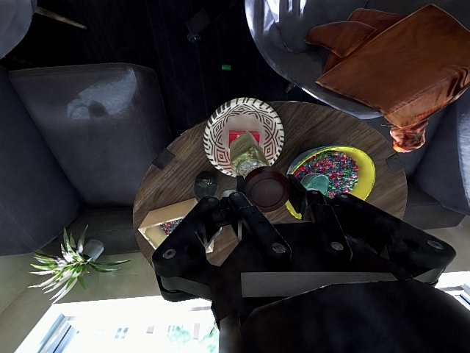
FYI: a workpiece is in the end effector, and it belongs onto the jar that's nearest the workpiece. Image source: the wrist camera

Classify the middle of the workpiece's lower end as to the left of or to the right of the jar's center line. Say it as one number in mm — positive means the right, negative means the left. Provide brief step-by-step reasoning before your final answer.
Leading end at (264, 186), jar at (252, 173)
Gap along the axis ≈ 41.5 mm
Pushed straight on, it lands at (258, 168)
Its miss has a component of 7.1 px to the right
Scale that way ≈ 0.83 px/mm
Offset = 7.1 / 0.83 = 8.6 mm
=> 8.6

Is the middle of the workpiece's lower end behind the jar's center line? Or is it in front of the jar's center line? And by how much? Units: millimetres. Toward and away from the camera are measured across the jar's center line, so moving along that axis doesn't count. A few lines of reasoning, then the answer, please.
Leading end at (264, 186), jar at (252, 173)
Gap along the axis ≈ 41.5 mm
Pushed straight on, it lands at (258, 168)
Its miss has a component of 3.2 px toward the viewer
Scale that way ≈ 0.73 px/mm
Offset = 3.2 / 0.73 = 4.4 mm
=> 4.4 mm in front

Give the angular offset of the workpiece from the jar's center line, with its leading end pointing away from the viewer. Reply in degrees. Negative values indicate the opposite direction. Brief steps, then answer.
If it were straight, the workpiece would be seen about 34° from end-on
It's seen about 34° from end-on
Its tail end leans 34 - 34 = 0°
=> 0

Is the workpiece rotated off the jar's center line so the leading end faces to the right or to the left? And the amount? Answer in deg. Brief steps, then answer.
Leading end at (264, 186)
10 mm back along its center line: (266, 192)
If it were straight, that would be at (266, 192)
The difference has a component of 0.0 px to the left
At about 1.08 px/mm, that's 0.0 / 1.08 = 0.0 mm
Its tail end leans asin(0.0 / 10) = 0° that way
=> 0 deg

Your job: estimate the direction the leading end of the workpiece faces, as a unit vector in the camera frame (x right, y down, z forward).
[-0.03, -0.47, 0.88]
